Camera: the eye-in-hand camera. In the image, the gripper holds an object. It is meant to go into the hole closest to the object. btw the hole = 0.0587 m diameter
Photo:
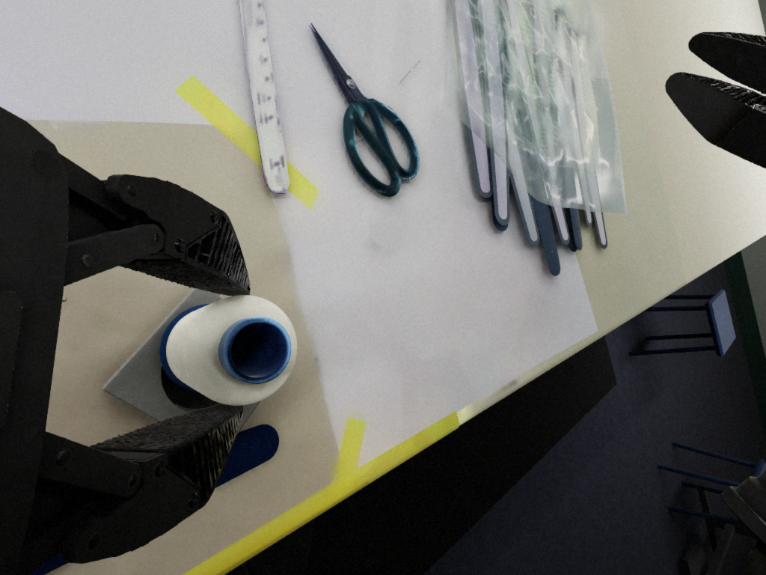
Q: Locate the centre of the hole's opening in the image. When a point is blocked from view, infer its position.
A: (211, 369)
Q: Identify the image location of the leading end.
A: (209, 347)
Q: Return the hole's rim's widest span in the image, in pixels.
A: 97
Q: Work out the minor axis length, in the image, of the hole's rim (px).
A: 86
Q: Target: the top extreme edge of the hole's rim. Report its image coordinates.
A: (214, 325)
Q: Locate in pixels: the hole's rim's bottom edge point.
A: (208, 414)
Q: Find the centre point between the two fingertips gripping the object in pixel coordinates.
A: (241, 348)
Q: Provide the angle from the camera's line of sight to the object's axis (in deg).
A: 10
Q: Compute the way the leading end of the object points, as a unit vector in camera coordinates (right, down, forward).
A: [-0.56, 0.12, 0.82]
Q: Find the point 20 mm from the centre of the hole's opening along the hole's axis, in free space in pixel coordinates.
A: (218, 371)
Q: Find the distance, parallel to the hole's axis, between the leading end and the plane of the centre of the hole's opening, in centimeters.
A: Can't tell exactly when looking along the axis: probably 0.00 to 2.20 cm. A side view would settle it.
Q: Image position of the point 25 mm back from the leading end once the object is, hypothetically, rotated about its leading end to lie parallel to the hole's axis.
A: (217, 347)
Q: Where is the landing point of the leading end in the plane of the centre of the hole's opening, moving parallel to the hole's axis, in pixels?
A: (208, 347)
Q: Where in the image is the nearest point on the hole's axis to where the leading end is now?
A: (212, 369)
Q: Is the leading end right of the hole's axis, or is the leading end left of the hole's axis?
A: left
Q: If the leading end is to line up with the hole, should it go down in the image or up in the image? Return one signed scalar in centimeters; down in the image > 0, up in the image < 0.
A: 1.45
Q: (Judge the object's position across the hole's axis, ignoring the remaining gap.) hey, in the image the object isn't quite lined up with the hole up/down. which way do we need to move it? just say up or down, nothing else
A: down
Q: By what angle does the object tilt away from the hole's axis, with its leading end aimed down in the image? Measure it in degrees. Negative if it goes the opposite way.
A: 0
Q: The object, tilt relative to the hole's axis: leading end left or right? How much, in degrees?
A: 1° right
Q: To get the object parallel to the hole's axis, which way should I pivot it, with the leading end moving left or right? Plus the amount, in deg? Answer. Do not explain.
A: 1° left
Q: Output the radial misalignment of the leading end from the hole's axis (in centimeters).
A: 1.47
